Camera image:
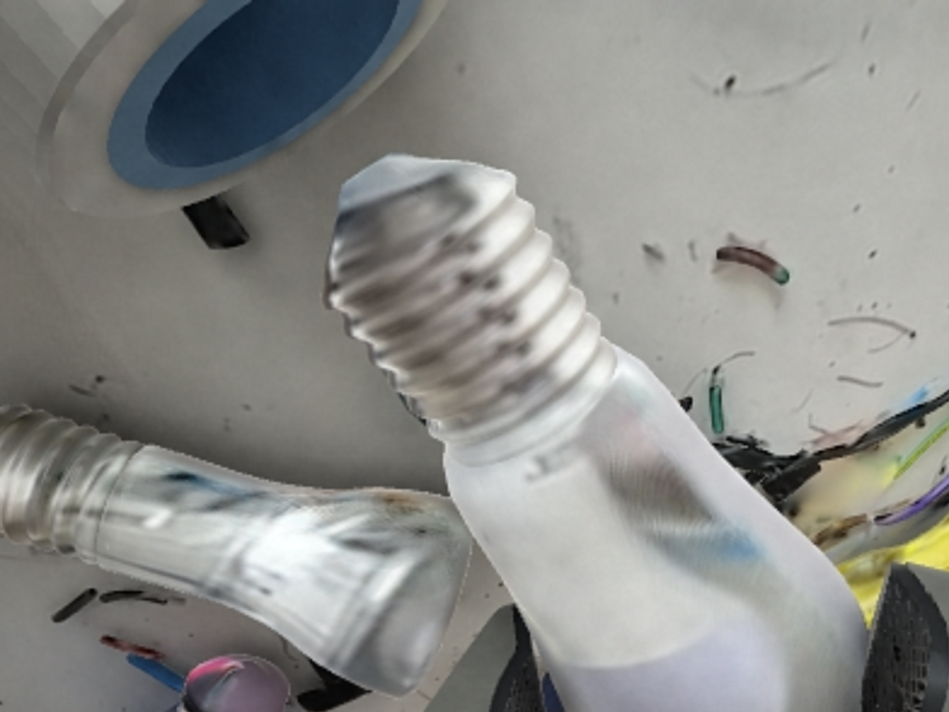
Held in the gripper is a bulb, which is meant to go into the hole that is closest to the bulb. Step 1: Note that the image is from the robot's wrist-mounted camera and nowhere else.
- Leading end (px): (366, 168)
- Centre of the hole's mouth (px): (280, 74)
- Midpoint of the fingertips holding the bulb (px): (698, 611)
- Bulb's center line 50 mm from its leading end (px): (596, 498)
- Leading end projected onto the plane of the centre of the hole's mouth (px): (297, 73)
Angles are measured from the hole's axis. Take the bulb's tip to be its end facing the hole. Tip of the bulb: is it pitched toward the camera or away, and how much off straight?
Toward, 12°
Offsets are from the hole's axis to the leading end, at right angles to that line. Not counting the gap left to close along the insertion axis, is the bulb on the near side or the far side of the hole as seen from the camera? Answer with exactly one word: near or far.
far
